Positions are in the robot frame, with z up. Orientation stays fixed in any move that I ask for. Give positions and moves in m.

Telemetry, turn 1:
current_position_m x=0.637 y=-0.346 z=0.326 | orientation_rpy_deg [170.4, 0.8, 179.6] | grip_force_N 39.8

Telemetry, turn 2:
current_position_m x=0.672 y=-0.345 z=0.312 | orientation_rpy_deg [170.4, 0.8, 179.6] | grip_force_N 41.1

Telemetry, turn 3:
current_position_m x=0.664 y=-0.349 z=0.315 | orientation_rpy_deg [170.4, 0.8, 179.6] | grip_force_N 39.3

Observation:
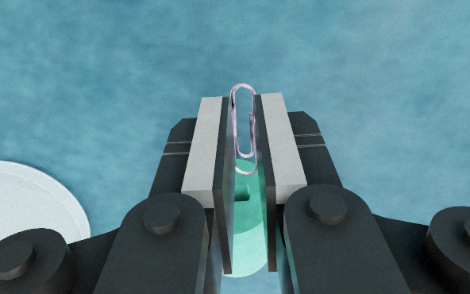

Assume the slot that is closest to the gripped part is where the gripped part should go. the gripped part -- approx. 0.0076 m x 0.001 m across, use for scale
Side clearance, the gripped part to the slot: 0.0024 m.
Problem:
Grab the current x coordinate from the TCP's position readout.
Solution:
0.664
